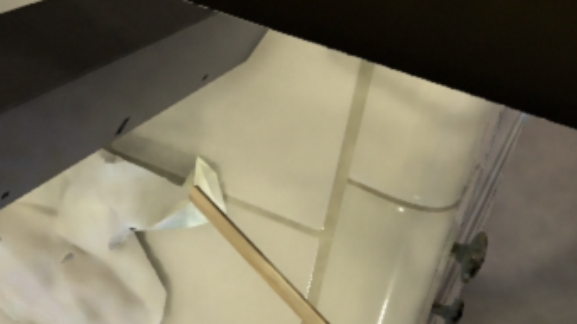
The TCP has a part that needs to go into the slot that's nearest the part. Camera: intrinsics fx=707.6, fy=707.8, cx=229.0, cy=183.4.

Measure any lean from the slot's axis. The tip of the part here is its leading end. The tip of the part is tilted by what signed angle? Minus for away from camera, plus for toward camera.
-18°
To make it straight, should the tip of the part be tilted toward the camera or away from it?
The tip should be tilted 18° toward the camera.
